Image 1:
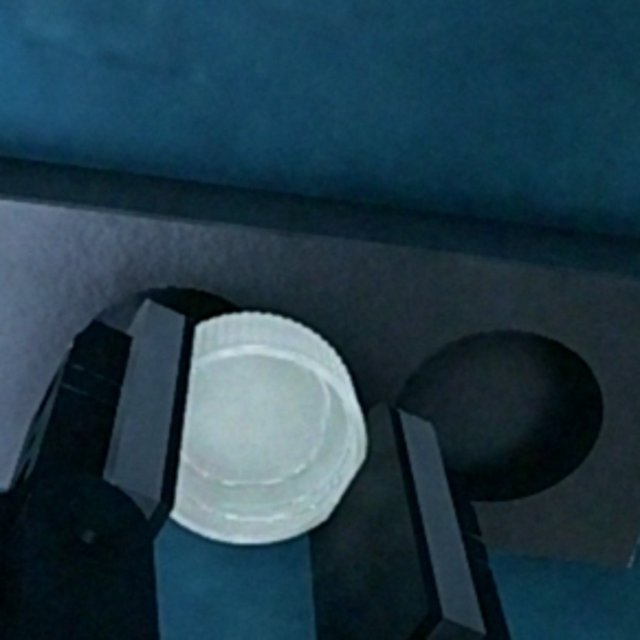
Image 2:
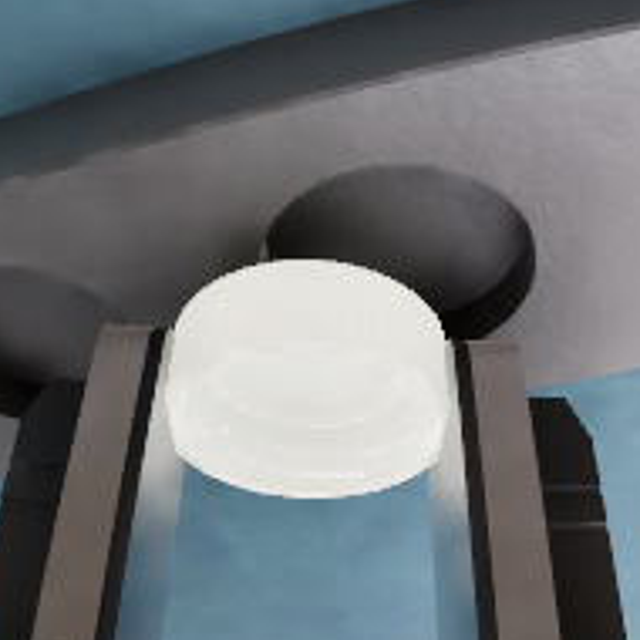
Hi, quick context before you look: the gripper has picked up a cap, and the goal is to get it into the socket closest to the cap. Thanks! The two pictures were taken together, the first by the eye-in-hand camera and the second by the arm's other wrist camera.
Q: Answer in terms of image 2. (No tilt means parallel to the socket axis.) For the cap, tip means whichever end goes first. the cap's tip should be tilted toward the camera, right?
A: no
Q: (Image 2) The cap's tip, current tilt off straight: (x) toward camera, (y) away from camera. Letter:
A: x
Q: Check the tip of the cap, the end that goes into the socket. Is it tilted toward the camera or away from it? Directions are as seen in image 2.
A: Toward the camera
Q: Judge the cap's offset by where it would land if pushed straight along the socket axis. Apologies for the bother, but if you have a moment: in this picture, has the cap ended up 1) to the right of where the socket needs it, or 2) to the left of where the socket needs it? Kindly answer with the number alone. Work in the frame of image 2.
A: 2
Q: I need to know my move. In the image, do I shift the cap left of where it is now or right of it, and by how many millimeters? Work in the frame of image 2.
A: Right of it, 9.6 mm
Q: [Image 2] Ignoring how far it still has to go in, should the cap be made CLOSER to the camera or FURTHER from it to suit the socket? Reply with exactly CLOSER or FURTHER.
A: CLOSER
